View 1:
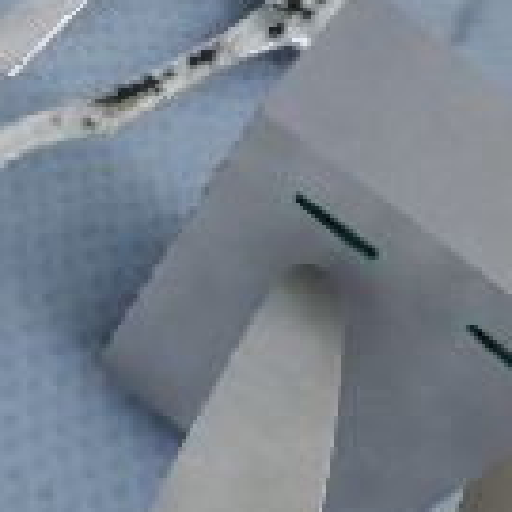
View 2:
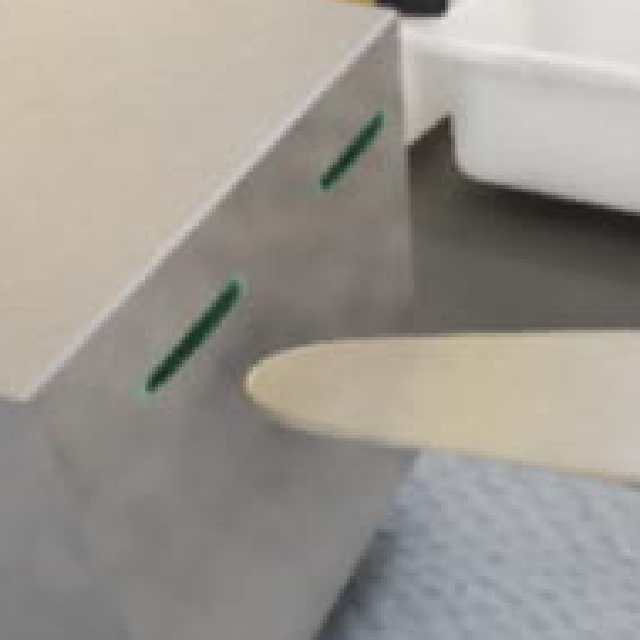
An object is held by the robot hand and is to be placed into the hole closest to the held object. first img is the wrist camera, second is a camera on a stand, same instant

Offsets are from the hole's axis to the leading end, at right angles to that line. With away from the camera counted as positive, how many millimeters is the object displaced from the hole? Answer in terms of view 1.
5.3 mm

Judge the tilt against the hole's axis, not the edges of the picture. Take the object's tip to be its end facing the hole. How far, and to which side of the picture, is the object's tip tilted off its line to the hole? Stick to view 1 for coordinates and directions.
8° to the left

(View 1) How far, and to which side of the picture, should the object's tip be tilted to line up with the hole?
8° to the right

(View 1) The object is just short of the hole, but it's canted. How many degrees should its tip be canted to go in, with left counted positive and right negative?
-8°

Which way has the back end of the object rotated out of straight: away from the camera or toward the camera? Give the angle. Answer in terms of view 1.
Toward the camera, 9°

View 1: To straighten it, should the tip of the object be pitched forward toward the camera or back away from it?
The tip should be pitched forward toward the camera.
